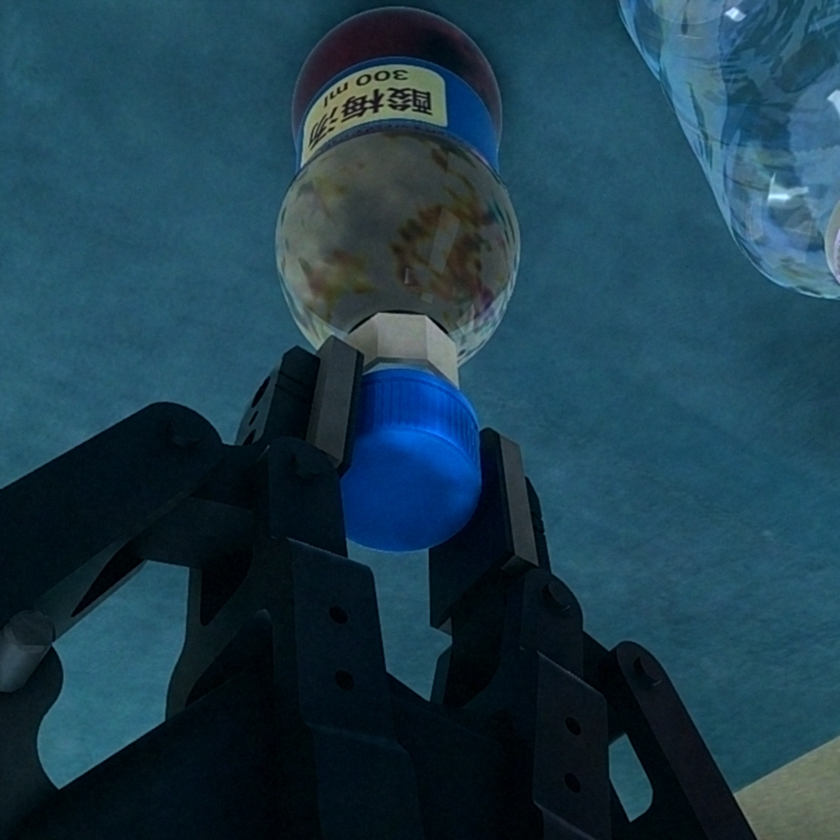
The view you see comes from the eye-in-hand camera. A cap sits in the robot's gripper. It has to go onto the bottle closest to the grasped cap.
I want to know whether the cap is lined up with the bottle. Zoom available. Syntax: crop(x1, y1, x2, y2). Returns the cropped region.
crop(260, 290, 510, 540)
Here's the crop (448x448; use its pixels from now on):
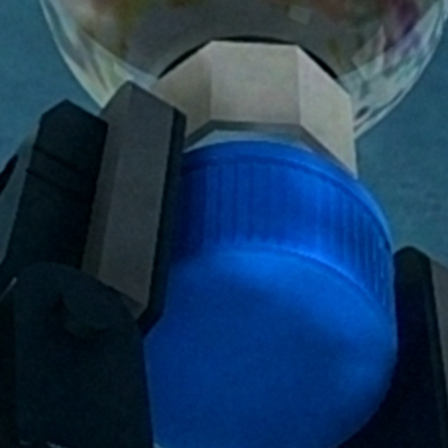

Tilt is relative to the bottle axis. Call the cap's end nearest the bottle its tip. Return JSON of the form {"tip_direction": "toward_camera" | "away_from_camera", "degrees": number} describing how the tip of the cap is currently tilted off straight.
{"tip_direction": "away_from_camera", "degrees": 6}

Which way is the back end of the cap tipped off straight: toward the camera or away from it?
The back end is tipped toward the camera.

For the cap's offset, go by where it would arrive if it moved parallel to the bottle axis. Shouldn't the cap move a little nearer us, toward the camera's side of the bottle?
No

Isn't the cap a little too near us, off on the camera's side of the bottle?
Yes

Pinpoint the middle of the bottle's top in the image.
(248, 203)

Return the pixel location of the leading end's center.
(248, 259)

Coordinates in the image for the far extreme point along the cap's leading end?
(249, 369)

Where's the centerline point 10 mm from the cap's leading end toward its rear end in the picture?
(247, 317)

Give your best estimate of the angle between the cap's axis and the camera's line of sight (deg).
36

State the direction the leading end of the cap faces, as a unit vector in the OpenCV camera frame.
[-0.01, -0.58, 0.82]

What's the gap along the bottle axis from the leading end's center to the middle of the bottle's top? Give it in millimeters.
11 mm

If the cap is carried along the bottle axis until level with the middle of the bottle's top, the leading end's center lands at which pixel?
(248, 193)
